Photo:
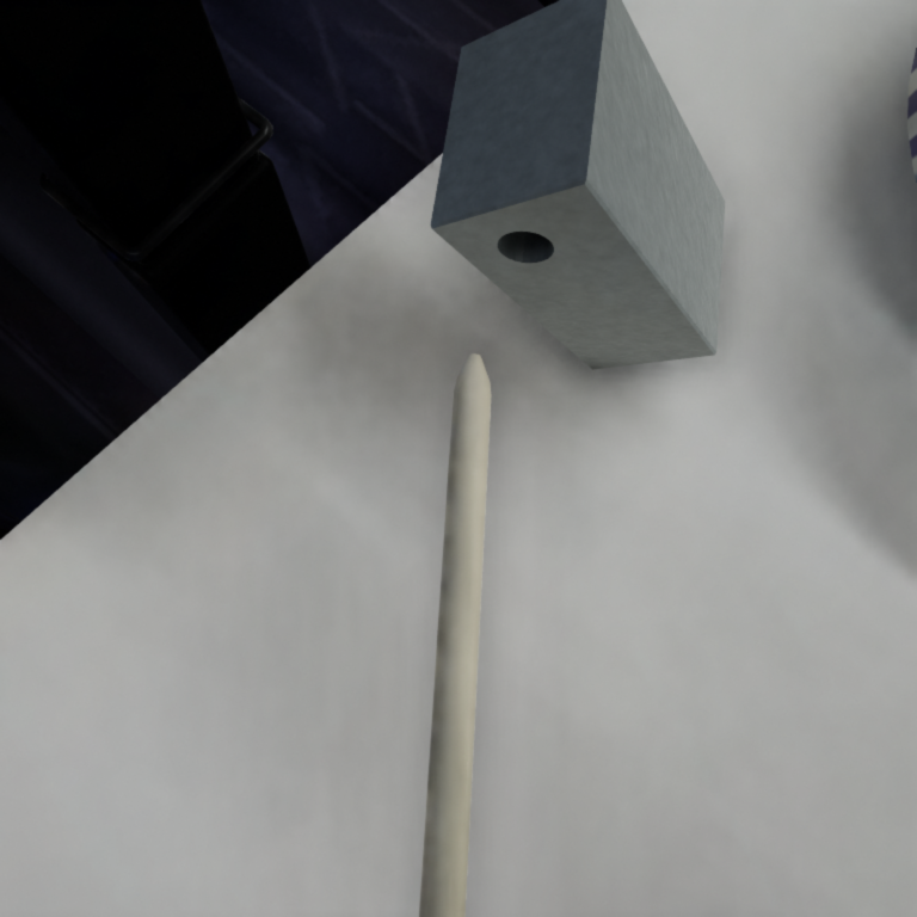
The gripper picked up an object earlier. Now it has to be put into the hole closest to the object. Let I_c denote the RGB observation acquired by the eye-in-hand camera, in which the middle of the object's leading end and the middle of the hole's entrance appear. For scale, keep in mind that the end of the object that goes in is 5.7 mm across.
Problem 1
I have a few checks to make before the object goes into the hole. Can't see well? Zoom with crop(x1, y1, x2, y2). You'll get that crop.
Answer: crop(320, 60, 740, 480)
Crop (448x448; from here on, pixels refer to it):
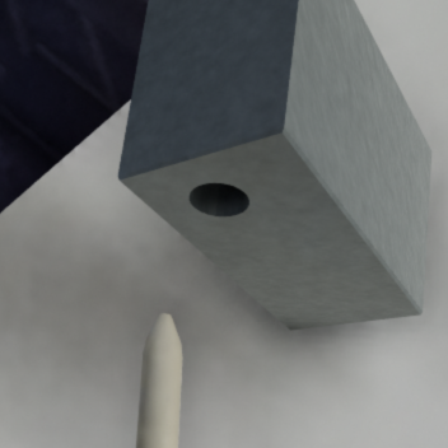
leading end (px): (164, 316)
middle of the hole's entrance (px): (219, 200)
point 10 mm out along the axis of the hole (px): (210, 265)
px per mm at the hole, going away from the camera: 3.9
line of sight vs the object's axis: 67.8°
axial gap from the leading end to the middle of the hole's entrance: 16 mm
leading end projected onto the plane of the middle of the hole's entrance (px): (180, 212)

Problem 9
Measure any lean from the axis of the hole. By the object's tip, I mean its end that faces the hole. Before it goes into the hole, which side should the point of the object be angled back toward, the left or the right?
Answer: It should be angled back toward the right.

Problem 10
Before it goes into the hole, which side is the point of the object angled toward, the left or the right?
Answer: It's angled toward the left.

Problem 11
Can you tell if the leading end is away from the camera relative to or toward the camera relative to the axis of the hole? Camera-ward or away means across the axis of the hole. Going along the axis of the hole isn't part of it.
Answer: away
